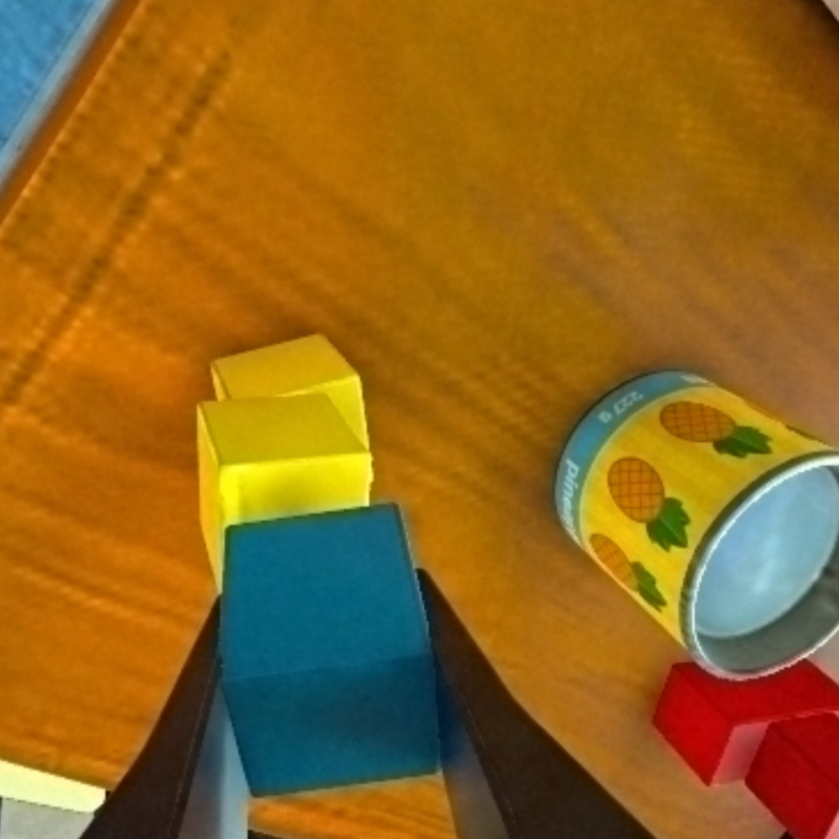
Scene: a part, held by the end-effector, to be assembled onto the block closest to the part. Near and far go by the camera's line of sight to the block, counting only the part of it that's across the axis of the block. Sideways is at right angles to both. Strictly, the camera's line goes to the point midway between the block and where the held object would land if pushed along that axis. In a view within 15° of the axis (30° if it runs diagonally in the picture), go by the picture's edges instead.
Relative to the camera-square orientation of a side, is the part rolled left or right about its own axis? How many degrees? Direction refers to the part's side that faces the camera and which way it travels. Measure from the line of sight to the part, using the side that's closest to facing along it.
3° left
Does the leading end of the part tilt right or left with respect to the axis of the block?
Right
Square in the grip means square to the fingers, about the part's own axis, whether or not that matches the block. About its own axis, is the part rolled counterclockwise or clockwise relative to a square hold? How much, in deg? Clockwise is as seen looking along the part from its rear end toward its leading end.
1° counterclockwise
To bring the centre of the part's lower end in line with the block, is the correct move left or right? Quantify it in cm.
0.07 cm left
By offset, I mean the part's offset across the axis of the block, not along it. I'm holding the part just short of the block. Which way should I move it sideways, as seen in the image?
Left.
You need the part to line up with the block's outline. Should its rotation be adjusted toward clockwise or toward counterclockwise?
It should be adjusted toward clockwise.
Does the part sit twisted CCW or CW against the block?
It sits twisted 10° CCW.
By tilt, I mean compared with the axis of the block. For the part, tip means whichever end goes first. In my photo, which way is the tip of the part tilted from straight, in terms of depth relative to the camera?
Toward the camera
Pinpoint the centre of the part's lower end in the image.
[322, 574]
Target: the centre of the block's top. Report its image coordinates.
[297, 531]
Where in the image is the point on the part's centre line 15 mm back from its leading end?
[329, 647]
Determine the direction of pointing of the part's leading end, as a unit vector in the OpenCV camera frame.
[-0.07, -0.53, 0.84]
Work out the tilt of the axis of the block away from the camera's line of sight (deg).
37
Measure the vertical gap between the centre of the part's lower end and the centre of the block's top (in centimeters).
1.38
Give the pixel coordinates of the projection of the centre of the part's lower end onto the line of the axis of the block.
[318, 575]
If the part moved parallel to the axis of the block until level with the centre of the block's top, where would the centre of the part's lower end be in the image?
[301, 530]
